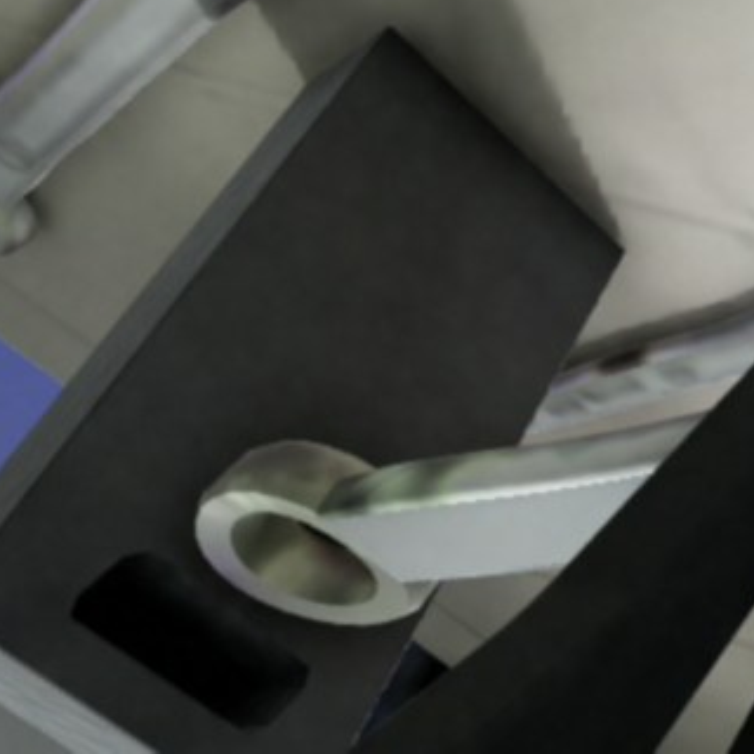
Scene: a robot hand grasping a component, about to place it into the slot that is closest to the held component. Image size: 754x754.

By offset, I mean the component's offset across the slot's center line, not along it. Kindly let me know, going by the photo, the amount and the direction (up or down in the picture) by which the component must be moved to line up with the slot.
Down, 8.1 mm

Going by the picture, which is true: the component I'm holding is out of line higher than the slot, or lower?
higher

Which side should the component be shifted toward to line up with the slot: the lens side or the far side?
the lens side

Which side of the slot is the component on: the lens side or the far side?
the far side

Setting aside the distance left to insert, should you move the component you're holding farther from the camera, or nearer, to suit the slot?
Nearer

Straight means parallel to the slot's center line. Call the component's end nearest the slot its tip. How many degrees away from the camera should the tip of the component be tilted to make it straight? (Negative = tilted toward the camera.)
18°

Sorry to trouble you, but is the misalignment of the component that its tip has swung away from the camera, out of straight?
No

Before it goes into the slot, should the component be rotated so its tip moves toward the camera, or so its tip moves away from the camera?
It should be rotated so its tip moves away from the camera.
